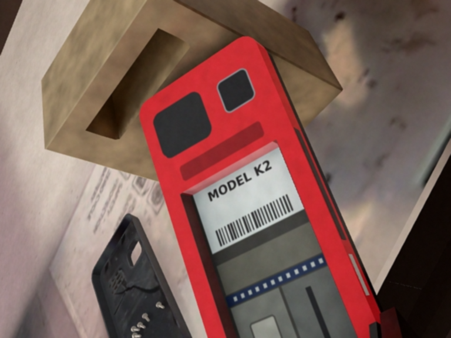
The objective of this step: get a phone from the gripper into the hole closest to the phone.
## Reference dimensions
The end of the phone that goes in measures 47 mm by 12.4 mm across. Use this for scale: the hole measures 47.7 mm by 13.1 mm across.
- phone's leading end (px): x=200, y=76
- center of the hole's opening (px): x=136, y=89
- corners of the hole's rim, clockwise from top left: x=158, y=27, x=192, y=44, x=118, y=141, x=85, y=130
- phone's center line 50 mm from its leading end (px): x=252, y=214
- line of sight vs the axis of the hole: 40 degrees
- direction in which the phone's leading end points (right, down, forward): [-0.32, -0.88, 0.36]
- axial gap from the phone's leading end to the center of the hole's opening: 5.9 mm
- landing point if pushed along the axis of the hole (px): x=197, y=65
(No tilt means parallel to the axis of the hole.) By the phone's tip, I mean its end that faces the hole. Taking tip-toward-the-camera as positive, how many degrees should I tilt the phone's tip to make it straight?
-18 degrees
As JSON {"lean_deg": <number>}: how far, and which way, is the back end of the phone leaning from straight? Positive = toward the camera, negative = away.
{"lean_deg": -18}
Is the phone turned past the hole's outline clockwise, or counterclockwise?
clockwise
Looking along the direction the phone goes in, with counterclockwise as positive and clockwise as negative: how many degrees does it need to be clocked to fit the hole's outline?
14°
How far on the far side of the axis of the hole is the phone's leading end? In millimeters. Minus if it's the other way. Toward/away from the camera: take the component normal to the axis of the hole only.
-3.1
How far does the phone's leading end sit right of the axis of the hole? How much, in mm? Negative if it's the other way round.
21.7
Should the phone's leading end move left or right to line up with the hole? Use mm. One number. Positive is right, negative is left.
-21.7
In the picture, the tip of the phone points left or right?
left
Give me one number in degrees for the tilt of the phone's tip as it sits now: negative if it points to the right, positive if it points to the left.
+3°
